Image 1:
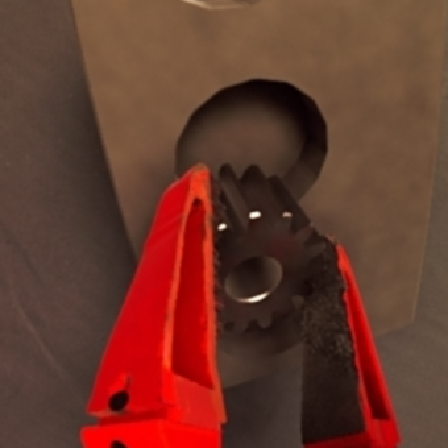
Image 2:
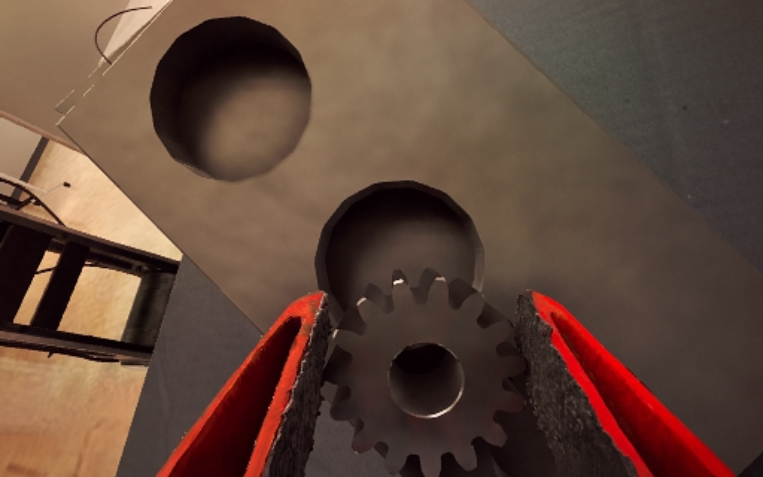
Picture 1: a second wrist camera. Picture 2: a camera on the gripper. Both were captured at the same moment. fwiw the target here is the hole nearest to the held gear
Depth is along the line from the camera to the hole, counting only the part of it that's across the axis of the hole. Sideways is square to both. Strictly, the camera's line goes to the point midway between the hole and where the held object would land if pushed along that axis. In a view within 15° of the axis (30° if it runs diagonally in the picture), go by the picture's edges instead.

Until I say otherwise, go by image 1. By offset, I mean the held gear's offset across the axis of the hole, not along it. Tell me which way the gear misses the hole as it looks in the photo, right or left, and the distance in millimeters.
Left, 17 millimeters

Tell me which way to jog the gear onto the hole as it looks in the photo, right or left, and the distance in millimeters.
Right, 17 millimeters

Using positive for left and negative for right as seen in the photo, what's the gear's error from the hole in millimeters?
+17 mm

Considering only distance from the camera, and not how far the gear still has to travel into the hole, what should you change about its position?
Move it closer to the camera

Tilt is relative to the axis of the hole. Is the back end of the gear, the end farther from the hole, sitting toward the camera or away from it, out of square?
Away from it

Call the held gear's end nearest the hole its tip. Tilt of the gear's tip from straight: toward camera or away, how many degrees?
Toward, 2°

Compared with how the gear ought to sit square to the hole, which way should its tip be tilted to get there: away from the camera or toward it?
Away from the camera
